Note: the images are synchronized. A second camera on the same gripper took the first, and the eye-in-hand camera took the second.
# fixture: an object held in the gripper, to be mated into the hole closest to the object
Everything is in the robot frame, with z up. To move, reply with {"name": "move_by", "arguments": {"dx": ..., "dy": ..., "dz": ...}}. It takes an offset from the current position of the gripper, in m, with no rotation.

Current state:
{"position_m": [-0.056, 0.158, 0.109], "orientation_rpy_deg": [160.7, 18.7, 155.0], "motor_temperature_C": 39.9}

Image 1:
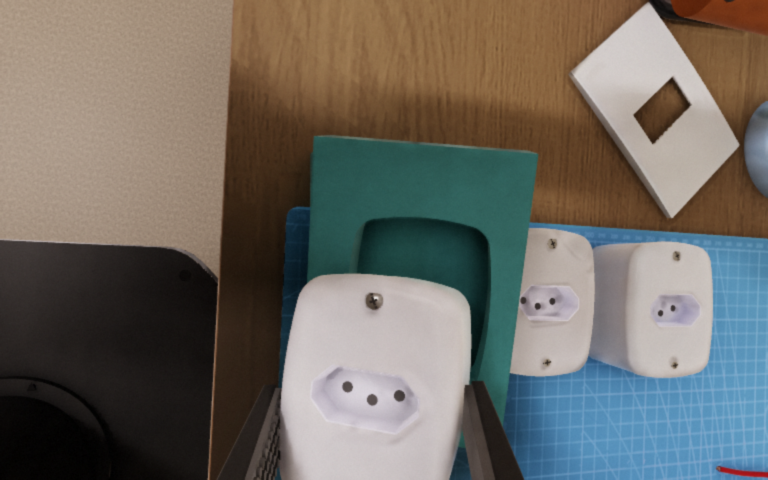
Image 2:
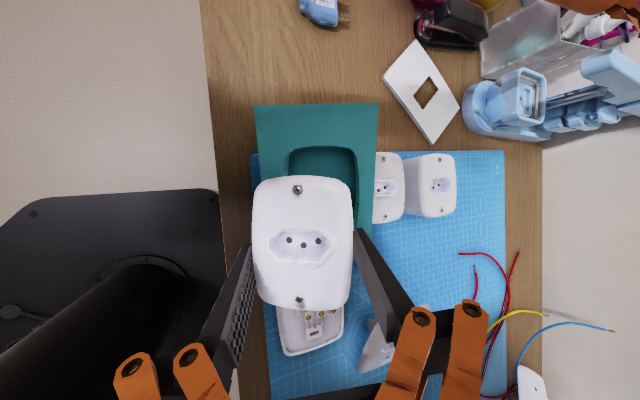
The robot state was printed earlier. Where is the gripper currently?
[-0.056, 0.158, 0.109]

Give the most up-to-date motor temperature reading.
39.9 C
